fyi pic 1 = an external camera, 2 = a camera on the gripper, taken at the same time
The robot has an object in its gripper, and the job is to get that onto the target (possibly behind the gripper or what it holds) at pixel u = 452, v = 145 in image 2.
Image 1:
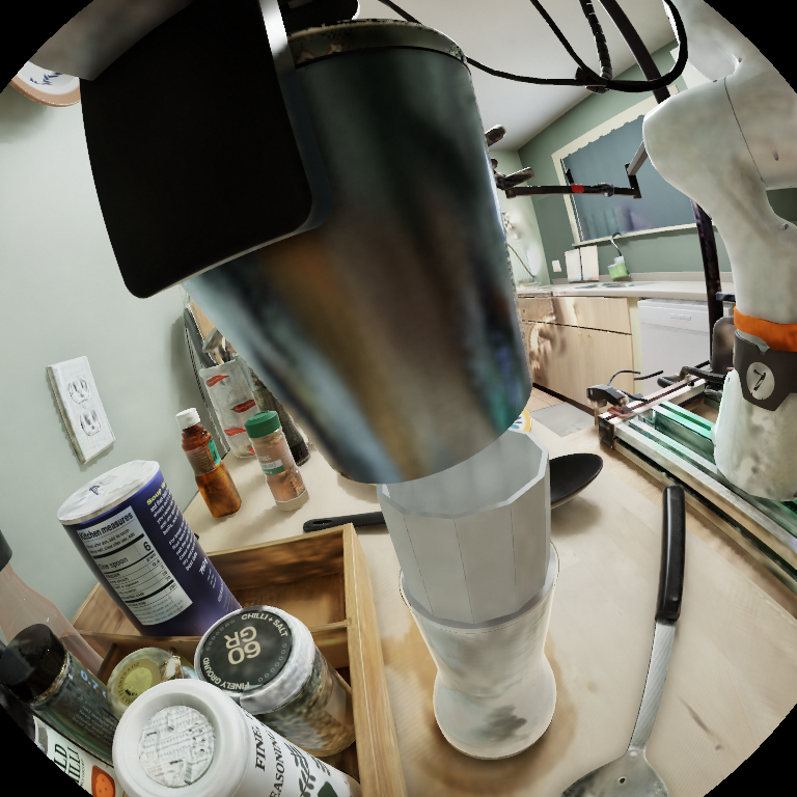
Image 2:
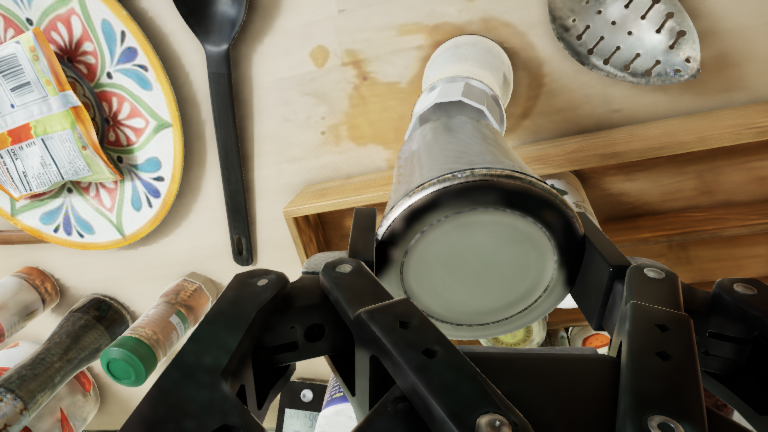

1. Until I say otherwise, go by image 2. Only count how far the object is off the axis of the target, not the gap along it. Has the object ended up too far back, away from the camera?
Yes

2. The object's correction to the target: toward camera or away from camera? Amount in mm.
Toward camera, 5.0 mm.

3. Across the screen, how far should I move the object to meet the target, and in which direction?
2.7 mm to the left

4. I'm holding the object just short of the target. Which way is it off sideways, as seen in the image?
Right.

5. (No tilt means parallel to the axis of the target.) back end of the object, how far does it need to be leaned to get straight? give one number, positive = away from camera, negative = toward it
-7°

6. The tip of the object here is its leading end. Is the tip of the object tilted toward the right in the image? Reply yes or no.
no
